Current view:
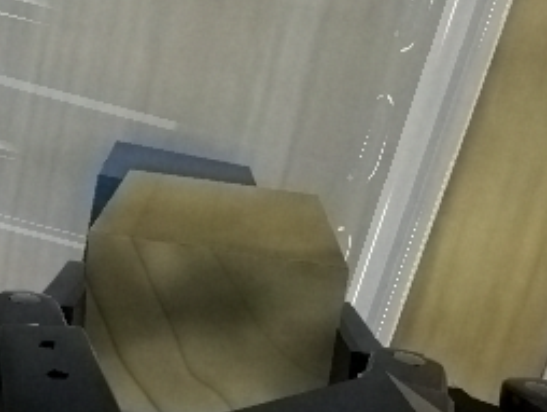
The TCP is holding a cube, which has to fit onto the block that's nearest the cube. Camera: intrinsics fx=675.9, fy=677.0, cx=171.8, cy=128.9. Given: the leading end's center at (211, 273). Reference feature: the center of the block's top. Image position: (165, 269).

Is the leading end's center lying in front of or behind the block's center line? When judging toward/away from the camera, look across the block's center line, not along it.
In front
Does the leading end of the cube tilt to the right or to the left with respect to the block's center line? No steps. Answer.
Right
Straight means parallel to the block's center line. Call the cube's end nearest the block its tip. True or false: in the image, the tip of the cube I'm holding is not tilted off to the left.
True
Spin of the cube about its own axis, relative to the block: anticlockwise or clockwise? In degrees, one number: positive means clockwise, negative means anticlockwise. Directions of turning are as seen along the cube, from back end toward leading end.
-4
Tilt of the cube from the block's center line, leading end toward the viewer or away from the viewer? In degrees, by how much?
0 degrees
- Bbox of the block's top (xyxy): [69, 173, 265, 360]
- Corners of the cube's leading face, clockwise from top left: (129, 168), (319, 194), (290, 375), (110, 347)
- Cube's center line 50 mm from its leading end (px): (200, 371)
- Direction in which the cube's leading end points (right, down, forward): [0.10, -0.18, 0.98]
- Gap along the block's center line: 26 mm
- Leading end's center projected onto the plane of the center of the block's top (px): (208, 240)
